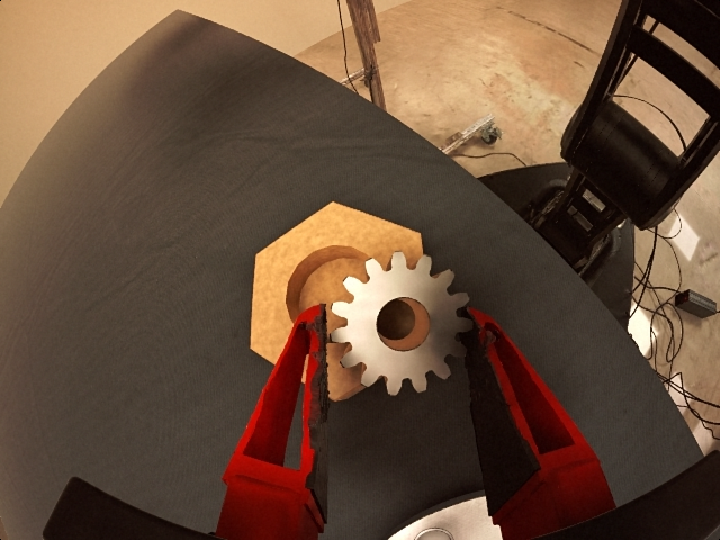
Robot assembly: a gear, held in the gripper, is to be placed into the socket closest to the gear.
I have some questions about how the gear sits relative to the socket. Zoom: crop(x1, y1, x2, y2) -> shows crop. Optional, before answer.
crop(210, 160, 590, 540)
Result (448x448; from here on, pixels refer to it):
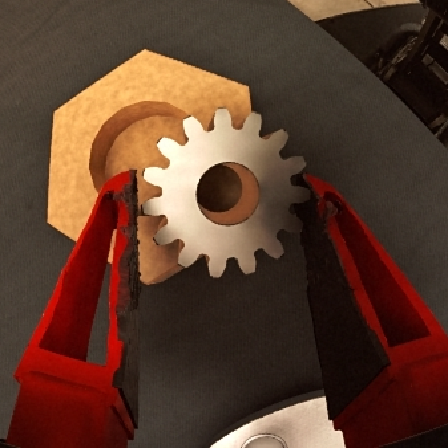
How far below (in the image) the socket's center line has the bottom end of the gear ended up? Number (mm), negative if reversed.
+14
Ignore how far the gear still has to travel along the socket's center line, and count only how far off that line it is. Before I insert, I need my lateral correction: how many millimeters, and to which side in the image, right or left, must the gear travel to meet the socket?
26 mm, left
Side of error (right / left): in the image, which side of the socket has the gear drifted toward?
Right
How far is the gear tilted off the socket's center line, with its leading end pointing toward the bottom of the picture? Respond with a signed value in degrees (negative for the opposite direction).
-14
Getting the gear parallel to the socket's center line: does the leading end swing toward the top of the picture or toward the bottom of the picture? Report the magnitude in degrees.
14° down
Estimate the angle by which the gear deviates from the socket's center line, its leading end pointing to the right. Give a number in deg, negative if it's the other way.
-10
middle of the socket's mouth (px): [144, 156]
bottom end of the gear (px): [218, 188]
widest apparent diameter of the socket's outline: 120 px
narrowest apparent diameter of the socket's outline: 110 px
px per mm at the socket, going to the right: 2.7
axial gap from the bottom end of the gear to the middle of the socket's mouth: 8 mm
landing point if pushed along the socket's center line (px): [220, 192]
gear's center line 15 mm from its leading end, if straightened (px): [212, 178]
